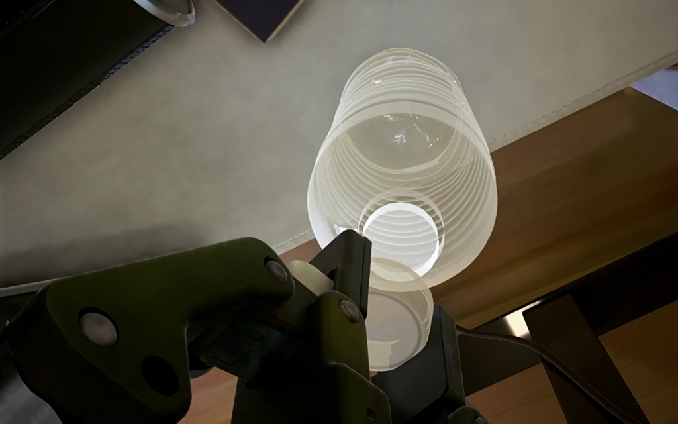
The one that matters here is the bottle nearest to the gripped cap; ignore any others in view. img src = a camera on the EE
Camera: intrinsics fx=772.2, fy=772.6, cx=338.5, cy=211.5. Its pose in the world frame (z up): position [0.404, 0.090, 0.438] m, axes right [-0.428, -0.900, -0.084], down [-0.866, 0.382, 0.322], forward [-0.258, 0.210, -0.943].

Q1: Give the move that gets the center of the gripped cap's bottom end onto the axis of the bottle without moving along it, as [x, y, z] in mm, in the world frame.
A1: [2.9, -7.0, 0.0]
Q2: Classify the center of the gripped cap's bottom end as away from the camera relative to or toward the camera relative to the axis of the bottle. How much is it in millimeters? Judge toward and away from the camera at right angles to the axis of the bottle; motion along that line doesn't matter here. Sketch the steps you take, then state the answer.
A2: Leading end at (378, 302), bottle at (399, 246)
Gap along the axis ≈ 25.0 mm
Pushed straight on, it lands at (381, 264)
Its miss has a component of 19.0 px away from the camera
Scale that way ≈ 3.3 px/mm
Offset = 19.0 / 3.3 = 5.8 mm
So: Away, 5.8 mm
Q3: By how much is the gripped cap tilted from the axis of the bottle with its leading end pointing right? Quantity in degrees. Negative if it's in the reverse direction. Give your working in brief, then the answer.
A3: Leading end at (378, 302)
10 mm back along its center line: (373, 327)
If it were straight, that would be at (376, 320)
The difference has a component of 3.4 px left
At about 4.15 px/mm, that's 3.4 / 4.15 = 0.8 mm
Its back end leans asin(0.8 / 10) = 5° that way, so its leading end points right
So: 5
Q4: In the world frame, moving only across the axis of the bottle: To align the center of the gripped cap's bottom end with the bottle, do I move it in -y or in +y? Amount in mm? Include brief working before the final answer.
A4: Move right ≈ 4.9 mm, along [-0.46, -0.89, 0.00]
Move away from the camera ≈ -5.8 mm, along [-0.89, 0.46, 0.00]
y: 4.9 × -0.89 + -5.8 × 0.46 = -7.0 mm
So: -y, 7.0 mm
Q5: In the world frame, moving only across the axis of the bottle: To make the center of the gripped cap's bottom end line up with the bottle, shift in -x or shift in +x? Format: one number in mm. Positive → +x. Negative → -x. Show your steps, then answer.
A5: Move right ≈ 4.9 mm, along [-0.46, -0.89, 0.00]
Move away from the camera ≈ -5.8 mm, along [-0.89, 0.46, 0.00]
x: 4.9 × -0.46 + -5.8 × -0.89 = 2.9 mm
So: 2.9
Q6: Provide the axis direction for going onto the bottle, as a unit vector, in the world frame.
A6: [0.00, 0.00, -1.00]
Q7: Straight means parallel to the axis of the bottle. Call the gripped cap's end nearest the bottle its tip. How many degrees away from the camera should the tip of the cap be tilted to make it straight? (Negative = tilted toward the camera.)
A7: 12°
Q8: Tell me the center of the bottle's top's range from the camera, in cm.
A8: 21.7 cm
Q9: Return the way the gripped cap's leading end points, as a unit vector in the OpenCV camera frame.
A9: [0.17, -0.51, 0.85]
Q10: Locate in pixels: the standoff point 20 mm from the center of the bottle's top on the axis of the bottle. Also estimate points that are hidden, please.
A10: (399, 274)
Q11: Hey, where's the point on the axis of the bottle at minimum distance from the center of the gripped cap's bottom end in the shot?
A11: (399, 282)
